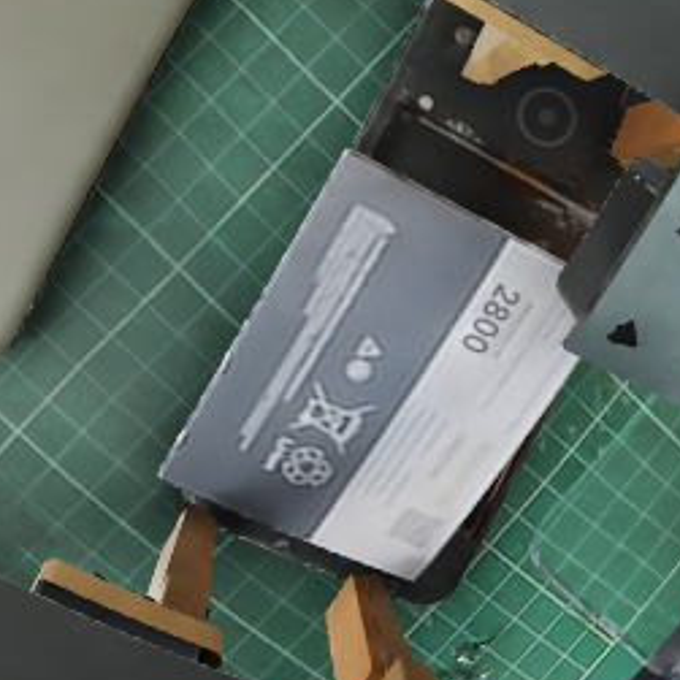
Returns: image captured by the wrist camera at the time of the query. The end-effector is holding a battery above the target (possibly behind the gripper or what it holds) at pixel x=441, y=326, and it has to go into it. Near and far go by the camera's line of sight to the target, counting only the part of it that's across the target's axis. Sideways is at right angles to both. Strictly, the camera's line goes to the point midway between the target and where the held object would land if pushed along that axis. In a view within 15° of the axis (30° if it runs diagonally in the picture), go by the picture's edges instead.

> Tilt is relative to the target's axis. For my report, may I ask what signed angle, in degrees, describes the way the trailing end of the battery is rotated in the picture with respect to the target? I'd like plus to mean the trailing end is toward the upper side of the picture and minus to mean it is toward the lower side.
-20°

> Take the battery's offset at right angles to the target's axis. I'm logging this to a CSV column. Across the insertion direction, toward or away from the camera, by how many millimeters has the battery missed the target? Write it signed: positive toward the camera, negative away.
11
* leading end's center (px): (383, 387)
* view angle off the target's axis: 20 degrees
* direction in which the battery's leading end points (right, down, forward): [0.00, -0.18, 0.98]
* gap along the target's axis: 18 mm
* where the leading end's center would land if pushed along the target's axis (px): (361, 371)
